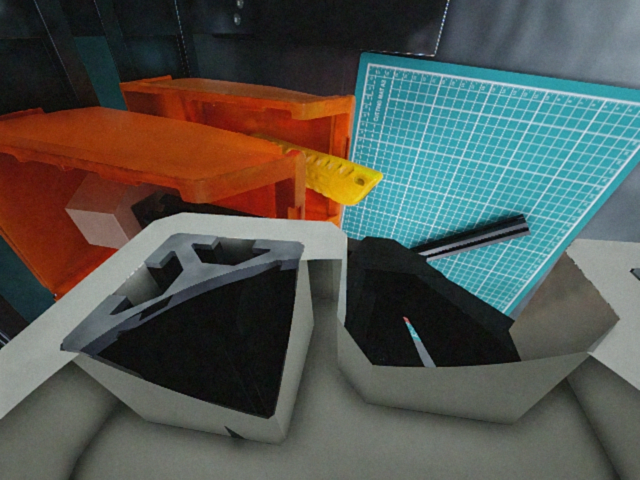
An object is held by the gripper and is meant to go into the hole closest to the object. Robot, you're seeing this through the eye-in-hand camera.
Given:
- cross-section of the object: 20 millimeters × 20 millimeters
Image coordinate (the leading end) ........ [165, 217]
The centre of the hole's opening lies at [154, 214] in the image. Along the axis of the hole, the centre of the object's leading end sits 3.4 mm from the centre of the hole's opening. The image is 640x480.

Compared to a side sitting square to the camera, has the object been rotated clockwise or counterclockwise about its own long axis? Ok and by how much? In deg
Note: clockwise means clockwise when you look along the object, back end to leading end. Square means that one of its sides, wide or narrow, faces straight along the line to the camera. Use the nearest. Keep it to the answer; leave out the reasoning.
28° clockwise
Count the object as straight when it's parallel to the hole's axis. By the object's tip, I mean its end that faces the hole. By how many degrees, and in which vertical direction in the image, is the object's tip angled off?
7° up
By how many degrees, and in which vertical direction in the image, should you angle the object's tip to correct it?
7° down
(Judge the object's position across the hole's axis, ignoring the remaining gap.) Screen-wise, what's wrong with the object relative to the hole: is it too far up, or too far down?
It's too far down on the screen.
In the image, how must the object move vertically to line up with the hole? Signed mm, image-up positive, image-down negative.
+1 mm
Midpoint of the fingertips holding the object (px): [376, 266]
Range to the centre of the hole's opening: 18.1 cm
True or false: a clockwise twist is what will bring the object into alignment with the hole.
True
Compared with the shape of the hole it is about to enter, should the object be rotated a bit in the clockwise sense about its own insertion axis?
Yes
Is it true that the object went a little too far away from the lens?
Yes
